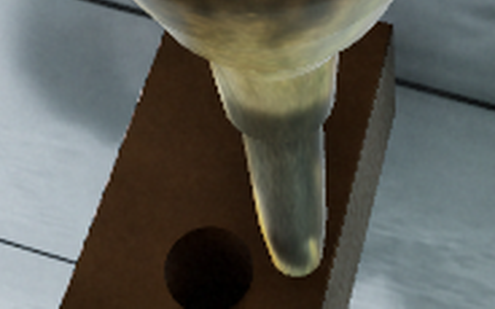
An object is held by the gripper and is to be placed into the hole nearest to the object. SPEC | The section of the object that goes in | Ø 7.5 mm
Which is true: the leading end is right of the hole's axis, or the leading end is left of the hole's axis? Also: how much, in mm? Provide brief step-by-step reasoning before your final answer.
Leading end at (297, 256), hole at (208, 269)
Gap along the axis ≈ 0.7 mm
Pushed straight in, it lands at (297, 259)
Its miss has a component of 89.3 px right
Scale that way ≈ 8.98 px/mm
Offset = 89.3 / 8.98 = 9.9 mm
So: right, 9.9 mm
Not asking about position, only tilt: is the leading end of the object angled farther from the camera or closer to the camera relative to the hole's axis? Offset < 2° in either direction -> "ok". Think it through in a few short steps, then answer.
If it were straight, the object would be seen about 24° from end-on
It's seen about 30° from end-on
Its rear end leans 30 - 24 = 6° farther from the camera, so its leading end points closer to the camera
So: closer
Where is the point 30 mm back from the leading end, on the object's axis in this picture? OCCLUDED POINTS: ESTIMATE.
(274, 90)
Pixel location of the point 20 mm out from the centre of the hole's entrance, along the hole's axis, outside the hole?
(187, 184)
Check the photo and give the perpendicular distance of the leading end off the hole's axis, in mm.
10.0 mm
